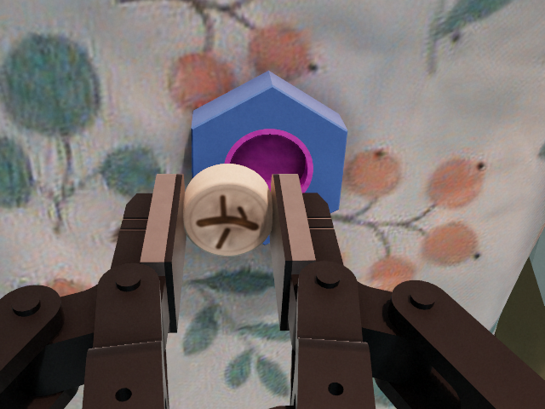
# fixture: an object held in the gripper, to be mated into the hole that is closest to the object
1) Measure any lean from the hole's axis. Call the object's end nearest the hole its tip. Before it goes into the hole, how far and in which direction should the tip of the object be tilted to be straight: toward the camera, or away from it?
4.5° away from the camera
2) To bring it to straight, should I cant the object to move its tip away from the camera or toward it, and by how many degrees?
Tip away from the camera, 4.5°
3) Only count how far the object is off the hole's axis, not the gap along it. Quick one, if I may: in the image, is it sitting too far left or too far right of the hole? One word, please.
left
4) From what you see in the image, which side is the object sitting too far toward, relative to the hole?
The left
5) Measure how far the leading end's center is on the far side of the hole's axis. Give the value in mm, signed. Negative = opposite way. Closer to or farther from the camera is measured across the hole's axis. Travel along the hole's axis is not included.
-6.7
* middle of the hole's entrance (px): [268, 171]
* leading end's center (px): [228, 201]
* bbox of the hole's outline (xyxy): [229, 134, 307, 206]
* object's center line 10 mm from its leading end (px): [228, 221]
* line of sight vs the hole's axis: 24.9°
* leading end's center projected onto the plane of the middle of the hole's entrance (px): [227, 156]
